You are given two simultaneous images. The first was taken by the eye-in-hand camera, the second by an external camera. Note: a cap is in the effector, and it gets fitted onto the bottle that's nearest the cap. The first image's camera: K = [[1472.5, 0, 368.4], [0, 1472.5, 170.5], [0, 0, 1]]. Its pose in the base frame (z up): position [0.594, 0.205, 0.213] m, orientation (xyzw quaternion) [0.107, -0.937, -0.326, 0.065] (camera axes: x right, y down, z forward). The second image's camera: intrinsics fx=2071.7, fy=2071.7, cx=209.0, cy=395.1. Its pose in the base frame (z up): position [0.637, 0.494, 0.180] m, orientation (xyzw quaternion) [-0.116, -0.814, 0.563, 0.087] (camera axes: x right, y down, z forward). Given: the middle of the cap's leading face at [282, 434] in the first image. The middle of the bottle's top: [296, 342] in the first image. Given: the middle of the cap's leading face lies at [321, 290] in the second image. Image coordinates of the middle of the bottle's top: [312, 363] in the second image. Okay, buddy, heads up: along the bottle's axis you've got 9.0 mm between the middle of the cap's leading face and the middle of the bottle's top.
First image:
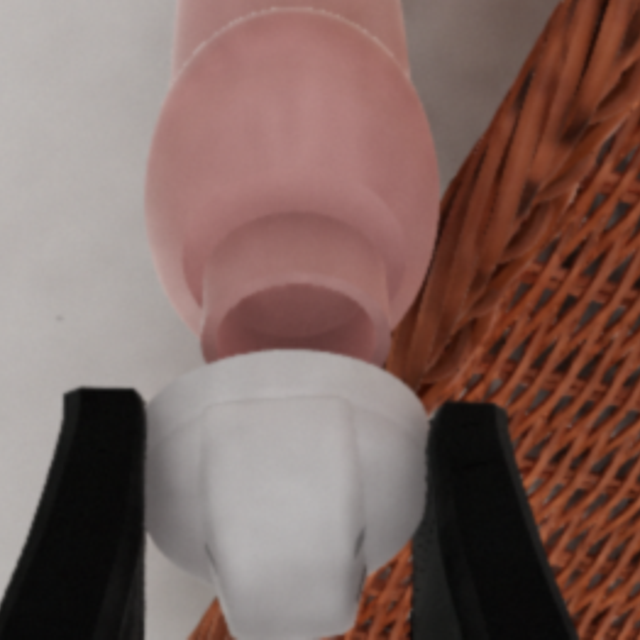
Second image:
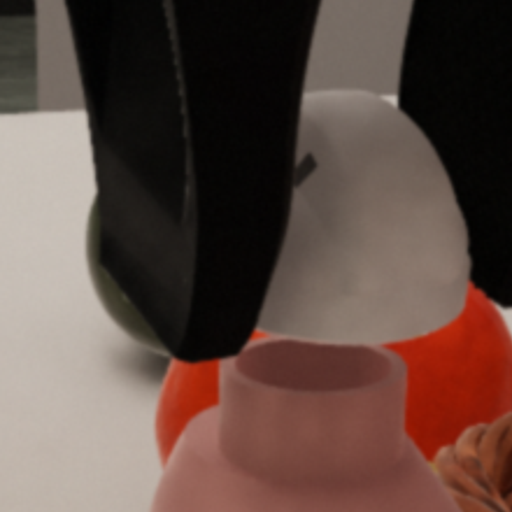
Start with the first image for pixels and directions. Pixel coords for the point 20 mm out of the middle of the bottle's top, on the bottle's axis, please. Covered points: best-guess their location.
[299, 503]
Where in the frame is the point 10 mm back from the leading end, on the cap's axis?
[285, 525]
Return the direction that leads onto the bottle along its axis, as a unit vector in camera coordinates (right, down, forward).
[-0.05, -0.62, 0.78]
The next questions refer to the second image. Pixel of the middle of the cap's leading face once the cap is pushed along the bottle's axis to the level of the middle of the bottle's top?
[318, 376]
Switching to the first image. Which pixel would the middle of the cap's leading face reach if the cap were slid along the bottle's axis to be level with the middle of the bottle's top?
[281, 366]
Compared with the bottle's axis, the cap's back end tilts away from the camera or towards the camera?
away
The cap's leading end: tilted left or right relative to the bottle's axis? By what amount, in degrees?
1.4° left
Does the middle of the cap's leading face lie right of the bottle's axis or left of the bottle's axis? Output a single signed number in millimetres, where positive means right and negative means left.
-1.5
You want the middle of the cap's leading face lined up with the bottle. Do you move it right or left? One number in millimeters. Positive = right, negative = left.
1.5
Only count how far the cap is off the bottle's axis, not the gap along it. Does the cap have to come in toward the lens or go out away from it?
in
